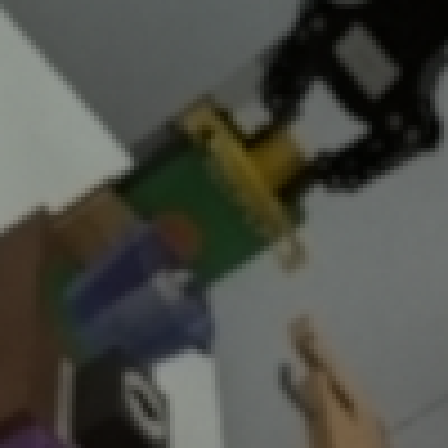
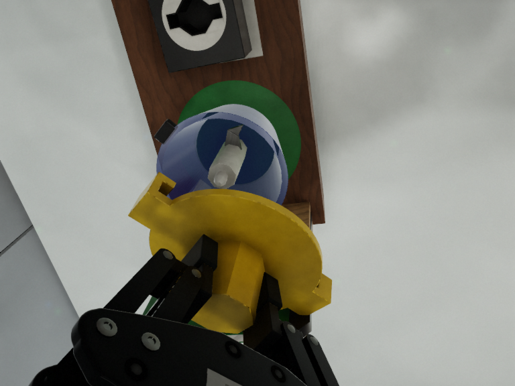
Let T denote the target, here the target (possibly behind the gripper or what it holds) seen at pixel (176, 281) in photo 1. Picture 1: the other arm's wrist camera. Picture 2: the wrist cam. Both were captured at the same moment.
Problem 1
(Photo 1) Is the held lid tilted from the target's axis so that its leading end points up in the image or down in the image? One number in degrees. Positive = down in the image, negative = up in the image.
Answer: 1
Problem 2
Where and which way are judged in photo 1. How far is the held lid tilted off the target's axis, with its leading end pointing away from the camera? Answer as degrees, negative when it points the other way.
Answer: -15
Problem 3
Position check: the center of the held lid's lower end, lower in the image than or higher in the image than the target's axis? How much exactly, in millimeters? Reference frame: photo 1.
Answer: higher, 17.9 mm
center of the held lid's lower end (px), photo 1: (235, 197)
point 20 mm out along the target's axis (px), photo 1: (211, 259)
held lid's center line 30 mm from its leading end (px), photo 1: (288, 158)
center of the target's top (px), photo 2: (221, 177)
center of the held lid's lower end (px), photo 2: (239, 238)
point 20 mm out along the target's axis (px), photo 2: (212, 195)
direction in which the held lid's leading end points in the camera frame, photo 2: [0.17, -0.65, 0.74]
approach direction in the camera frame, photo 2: [0.12, -0.44, 0.89]
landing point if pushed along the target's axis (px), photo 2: (253, 191)
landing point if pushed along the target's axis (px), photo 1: (157, 248)
